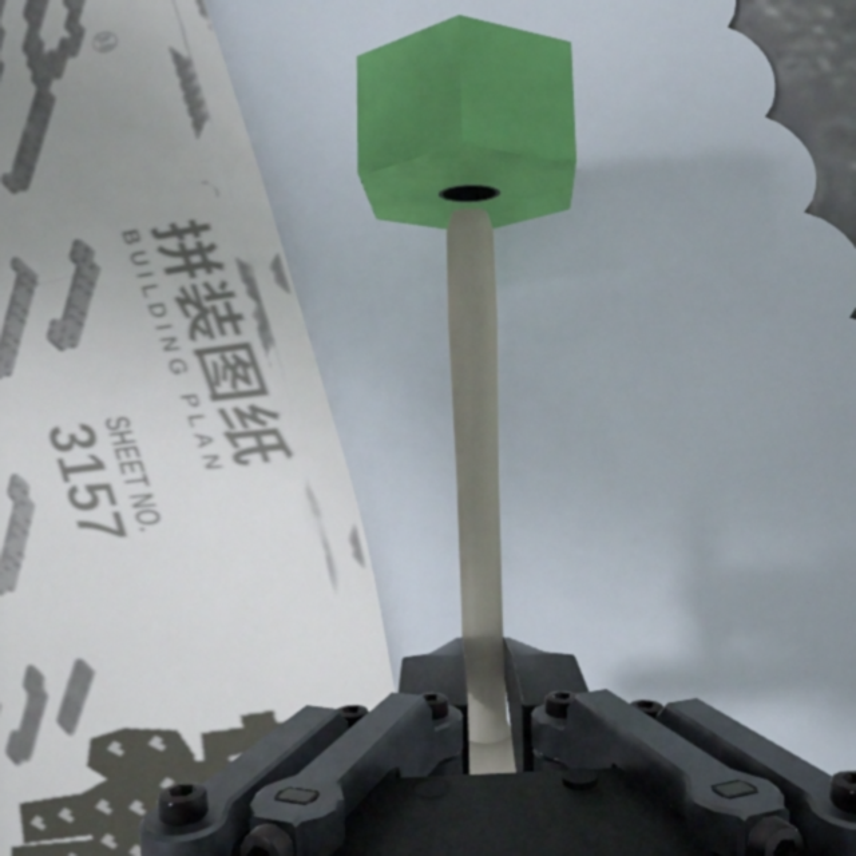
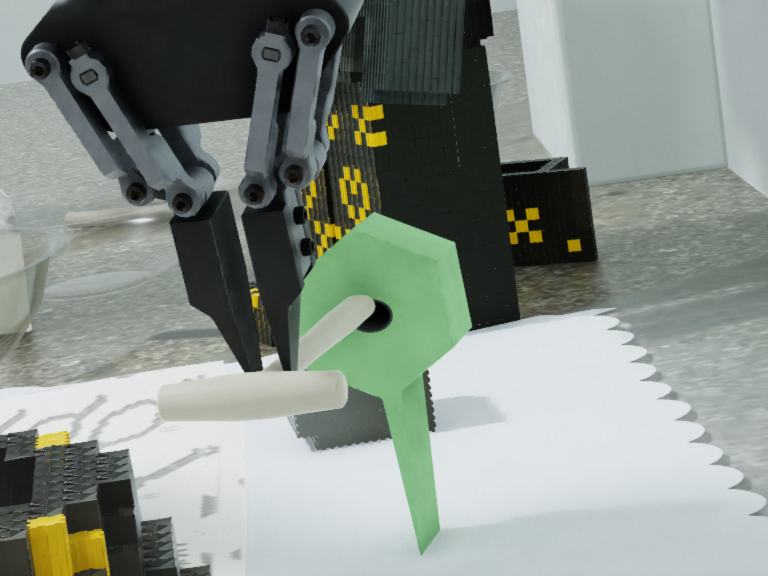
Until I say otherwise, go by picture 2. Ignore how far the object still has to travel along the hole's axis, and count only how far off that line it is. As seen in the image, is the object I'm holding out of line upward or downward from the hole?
upward

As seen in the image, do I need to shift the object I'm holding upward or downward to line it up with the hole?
downward

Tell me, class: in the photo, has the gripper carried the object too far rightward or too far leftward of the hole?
It has carried it too far leftward.
